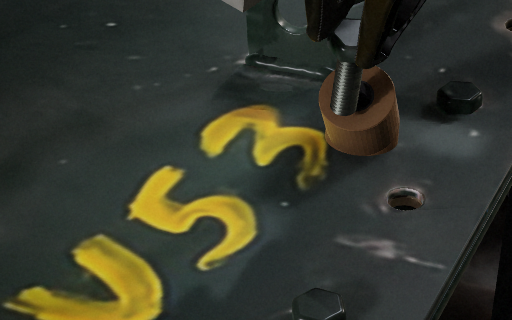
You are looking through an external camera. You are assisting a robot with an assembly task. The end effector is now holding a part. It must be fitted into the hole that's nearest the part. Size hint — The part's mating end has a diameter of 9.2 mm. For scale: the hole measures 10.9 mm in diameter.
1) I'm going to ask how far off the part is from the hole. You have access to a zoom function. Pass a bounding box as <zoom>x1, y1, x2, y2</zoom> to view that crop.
<zoom>290, 40, 440, 190</zoom>
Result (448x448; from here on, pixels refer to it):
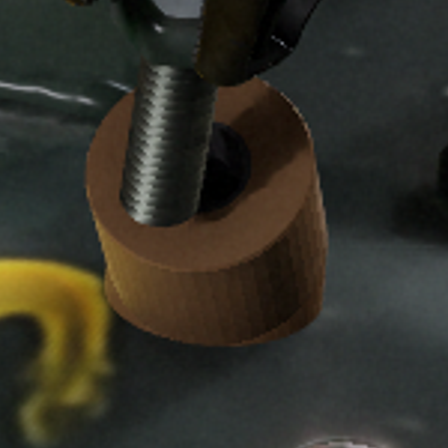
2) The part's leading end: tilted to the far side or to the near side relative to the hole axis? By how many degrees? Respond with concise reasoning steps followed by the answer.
Leading end at [158, 202]
30 mm back along its center line: [189, 16]
If it were straight, that would be at [127, 80]
The difference has a component of 56.8 px to the far side
At about 7.93 px/mm, that's 56.8 / 7.93 = 7.2 mm
Its back end leans asin(7.2 / 30) = 14° that way, so its leading end points to the near side
Answer: 14° to the near side
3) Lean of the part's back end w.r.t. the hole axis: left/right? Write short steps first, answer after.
Leading end at [158, 202]
30 mm back along its center line: [189, 16]
If it were straight, that would be at [127, 80]
The difference has a component of 75.0 px right
At about 9.14 px/mm, that's 75.0 / 9.14 = 8.2 mm
Its back end leans asin(8.2 / 30) = 16° that way, so its leading end points left
Answer: right
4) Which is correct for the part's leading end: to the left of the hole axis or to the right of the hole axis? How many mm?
5.6 mm left
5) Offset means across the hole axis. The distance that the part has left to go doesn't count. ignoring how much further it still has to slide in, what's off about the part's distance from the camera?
it's too close
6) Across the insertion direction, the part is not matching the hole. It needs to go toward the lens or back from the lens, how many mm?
Back from the lens, 5.5 mm.
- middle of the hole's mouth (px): [199, 166]
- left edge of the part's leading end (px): [118, 204]
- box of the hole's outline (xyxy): [152, 125, 245, 207]
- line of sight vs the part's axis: 44°
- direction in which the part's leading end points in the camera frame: [-0.06, 0.65, 0.76]
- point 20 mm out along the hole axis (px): [180, 86]
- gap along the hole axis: 4.1 mm
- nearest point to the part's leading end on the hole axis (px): [195, 150]
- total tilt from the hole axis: 21°
